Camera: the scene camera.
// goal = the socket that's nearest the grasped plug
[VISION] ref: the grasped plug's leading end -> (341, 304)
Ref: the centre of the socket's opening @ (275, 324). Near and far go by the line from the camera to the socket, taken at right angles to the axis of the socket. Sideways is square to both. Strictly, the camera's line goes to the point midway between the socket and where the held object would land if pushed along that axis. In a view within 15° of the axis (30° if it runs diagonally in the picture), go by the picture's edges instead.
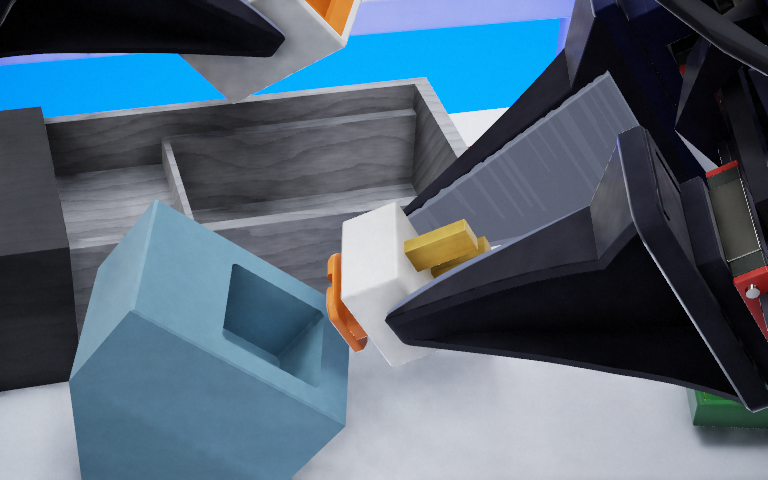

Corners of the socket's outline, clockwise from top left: (232, 261), (324, 313), (319, 389), (221, 337)
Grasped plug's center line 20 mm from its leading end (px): (419, 275)
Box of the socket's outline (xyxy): [221, 261, 324, 389]
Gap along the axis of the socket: 15.1 mm
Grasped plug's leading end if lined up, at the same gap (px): (312, 285)
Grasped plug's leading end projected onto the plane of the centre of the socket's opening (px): (304, 342)
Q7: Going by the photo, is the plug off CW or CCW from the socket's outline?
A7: It's off 4.0° CCW.
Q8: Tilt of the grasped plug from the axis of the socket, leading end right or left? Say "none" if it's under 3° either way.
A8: Left
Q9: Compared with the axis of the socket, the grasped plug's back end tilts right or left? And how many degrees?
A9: 23.8° right
